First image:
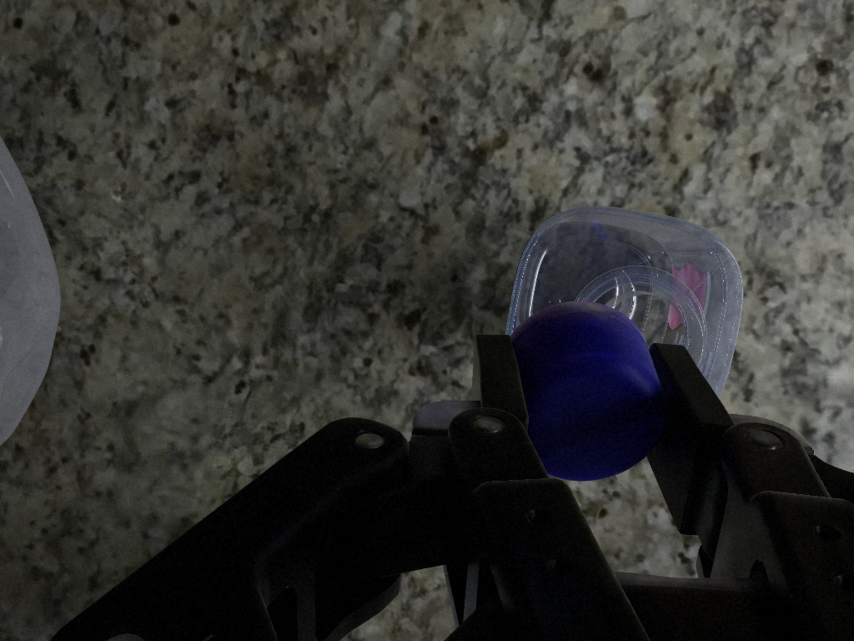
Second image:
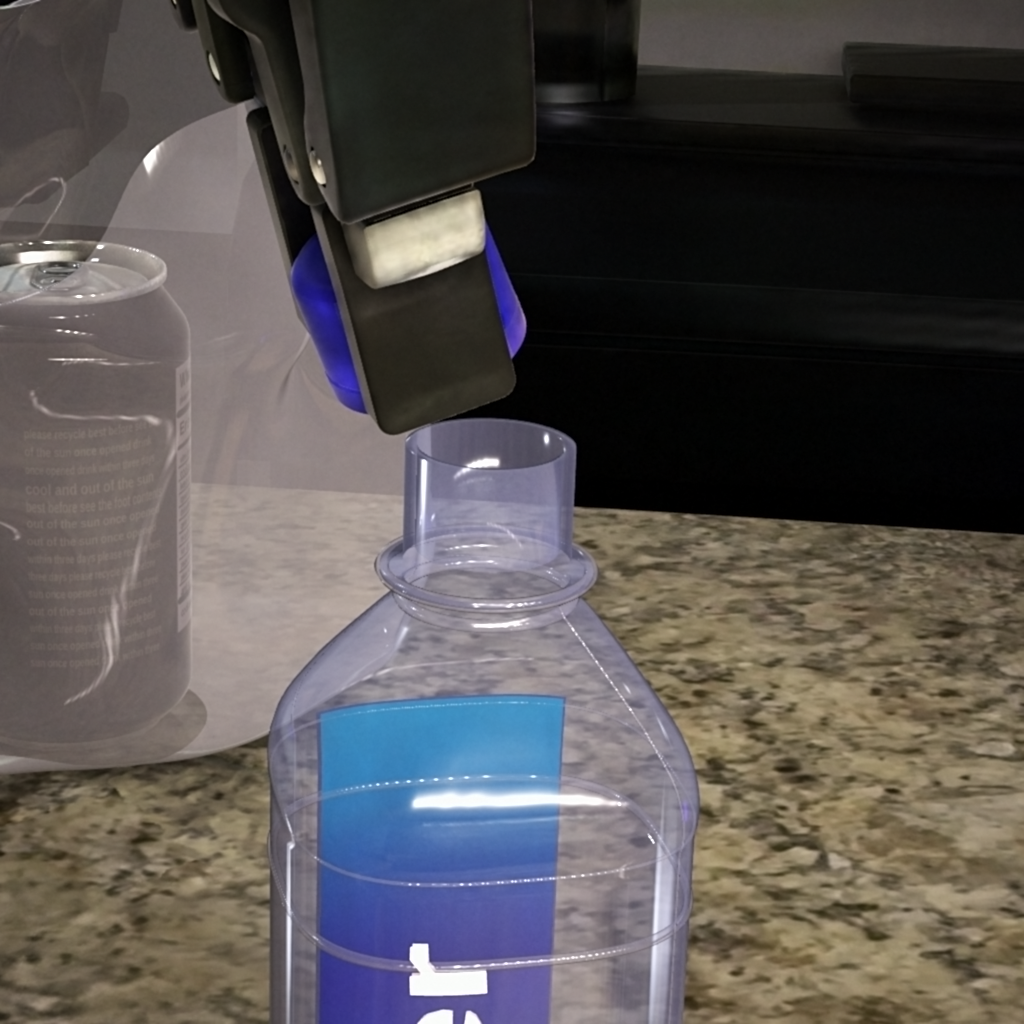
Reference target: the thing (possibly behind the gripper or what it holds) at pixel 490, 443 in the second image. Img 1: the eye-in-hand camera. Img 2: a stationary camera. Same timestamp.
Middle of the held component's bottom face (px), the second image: (429, 355)
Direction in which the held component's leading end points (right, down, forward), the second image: [0.32, 0.78, 0.54]
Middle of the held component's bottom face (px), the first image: (573, 364)
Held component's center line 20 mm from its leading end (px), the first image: (587, 421)
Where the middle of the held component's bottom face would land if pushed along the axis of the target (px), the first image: (571, 358)
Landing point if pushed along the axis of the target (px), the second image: (428, 413)
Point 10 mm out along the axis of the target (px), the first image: (653, 349)
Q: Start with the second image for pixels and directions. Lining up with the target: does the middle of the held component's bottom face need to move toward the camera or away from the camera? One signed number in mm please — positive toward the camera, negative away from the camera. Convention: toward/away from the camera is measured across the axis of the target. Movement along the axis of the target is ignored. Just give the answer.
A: 14
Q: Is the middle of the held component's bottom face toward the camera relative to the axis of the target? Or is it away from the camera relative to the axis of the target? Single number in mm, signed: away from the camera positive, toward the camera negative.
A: 14
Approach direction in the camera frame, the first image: [0.12, -0.09, 0.99]
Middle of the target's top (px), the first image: (646, 343)
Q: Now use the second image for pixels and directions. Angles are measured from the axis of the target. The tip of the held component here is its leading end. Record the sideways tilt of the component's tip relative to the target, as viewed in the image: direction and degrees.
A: Right, 21°
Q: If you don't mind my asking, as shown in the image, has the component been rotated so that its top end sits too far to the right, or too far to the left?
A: Its top end sits 21° too far to the left.
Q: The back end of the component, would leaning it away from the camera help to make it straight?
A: Yes
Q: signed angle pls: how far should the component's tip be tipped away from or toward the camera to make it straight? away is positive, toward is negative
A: -14°
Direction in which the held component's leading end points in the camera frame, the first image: [0.03, -0.49, 0.87]
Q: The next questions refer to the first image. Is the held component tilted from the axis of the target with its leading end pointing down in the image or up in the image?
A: Up
